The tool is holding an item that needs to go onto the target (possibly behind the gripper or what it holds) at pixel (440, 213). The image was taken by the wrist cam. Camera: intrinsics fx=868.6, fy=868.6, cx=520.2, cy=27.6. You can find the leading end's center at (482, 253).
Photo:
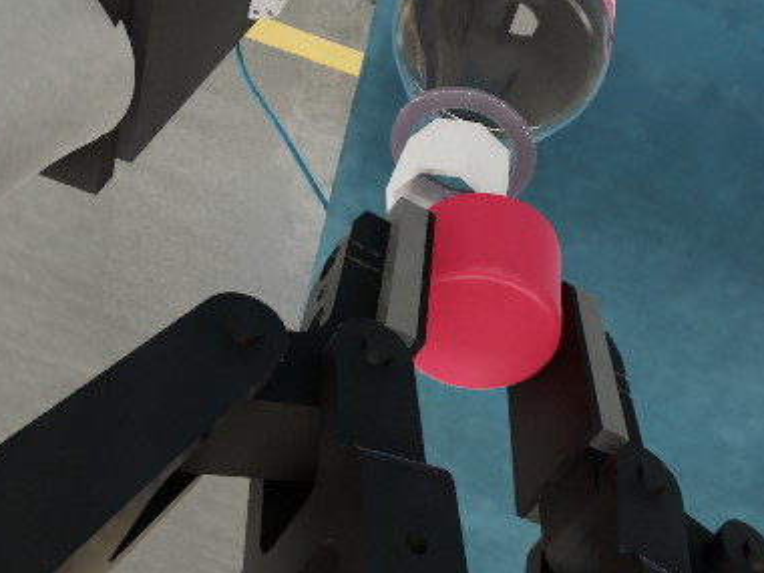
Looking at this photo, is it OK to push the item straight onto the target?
Not yet. Tilt the item's tail end 6.6° left and 2.3° to the far side, pivoting on its leading end. Move the item 10.5 mm left and 3.6 mm to the far side. Then push it straight on.
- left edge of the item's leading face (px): (407, 237)
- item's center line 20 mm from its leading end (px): (475, 333)
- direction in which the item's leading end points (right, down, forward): [0.03, -0.47, 0.88]
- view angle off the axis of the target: 42.7°
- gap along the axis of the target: 11.3 mm
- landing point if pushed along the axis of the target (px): (493, 215)
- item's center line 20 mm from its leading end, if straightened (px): (461, 333)
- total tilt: 7.0°
